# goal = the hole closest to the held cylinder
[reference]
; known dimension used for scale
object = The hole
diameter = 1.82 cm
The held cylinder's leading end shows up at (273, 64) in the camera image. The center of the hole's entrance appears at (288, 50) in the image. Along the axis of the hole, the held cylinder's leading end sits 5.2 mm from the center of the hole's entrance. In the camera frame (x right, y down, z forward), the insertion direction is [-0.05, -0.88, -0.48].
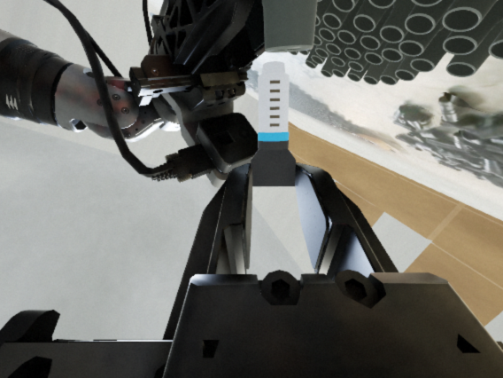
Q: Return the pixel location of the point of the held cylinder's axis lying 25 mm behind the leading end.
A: (273, 121)

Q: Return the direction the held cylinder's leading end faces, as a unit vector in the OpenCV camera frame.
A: [-0.02, -0.96, -0.26]

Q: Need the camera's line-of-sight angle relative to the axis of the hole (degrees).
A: 86

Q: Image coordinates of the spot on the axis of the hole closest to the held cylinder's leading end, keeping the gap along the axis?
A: (288, 63)

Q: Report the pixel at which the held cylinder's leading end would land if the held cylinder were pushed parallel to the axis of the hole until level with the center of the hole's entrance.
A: (273, 51)

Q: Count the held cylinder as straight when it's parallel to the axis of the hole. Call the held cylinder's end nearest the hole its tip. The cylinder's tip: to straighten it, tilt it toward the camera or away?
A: Toward, by 14°.

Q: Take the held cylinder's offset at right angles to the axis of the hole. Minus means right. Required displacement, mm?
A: -6.6 mm

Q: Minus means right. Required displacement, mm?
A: -6.6 mm

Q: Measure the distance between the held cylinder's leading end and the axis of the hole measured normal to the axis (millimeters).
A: 6.6
